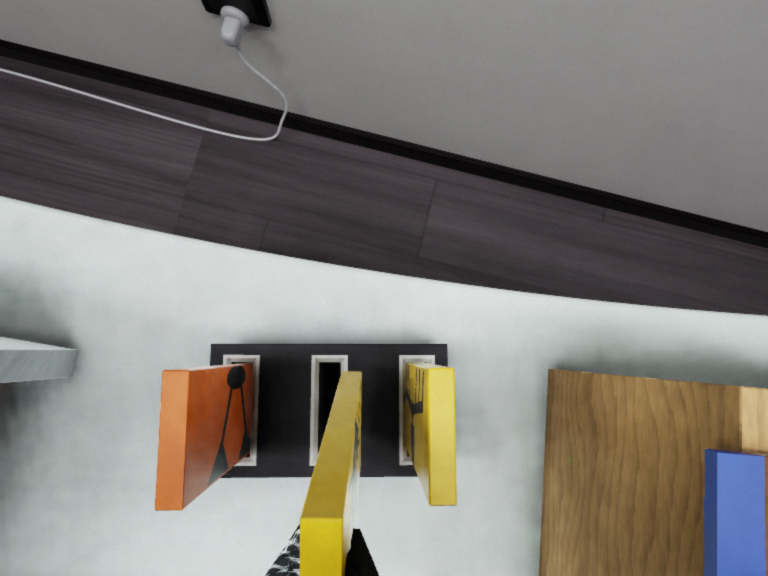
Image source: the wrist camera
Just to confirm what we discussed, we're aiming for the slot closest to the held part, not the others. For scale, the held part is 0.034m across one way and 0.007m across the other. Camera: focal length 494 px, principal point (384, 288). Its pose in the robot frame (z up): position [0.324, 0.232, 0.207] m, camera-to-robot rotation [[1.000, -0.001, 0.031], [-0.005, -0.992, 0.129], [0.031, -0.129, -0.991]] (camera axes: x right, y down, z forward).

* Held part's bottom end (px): (351, 418)
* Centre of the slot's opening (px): (328, 409)
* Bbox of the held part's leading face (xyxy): [340, 371, 361, 465]
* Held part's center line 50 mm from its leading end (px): (340, 490)
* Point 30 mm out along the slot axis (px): (321, 420)
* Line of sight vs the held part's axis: 20 deg
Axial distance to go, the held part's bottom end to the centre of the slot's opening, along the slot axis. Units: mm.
Unclear when looking along the axis: about 3 to 24 mm. A look from the side would help.
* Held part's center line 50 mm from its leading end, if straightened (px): (344, 445)
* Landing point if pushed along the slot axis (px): (352, 412)
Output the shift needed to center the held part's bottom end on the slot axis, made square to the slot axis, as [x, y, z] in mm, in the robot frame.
[-9.1, 1.4, 0.0]
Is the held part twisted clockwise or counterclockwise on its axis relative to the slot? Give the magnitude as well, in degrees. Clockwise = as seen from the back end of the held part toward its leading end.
Clockwise, 1 deg
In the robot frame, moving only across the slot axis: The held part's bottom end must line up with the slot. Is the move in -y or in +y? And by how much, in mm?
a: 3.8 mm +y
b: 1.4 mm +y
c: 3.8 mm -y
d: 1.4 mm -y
b
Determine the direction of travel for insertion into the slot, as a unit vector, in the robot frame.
[0.00, 0.00, -1.00]
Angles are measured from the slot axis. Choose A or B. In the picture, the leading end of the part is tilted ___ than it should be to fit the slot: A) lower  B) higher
B
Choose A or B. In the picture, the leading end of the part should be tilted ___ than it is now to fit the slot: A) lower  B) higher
A
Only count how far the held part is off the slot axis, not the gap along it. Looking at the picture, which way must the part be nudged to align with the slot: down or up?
Up
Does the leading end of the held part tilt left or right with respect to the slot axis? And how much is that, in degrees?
Right, 1 deg
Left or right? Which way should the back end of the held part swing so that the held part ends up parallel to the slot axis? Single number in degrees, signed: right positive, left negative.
1
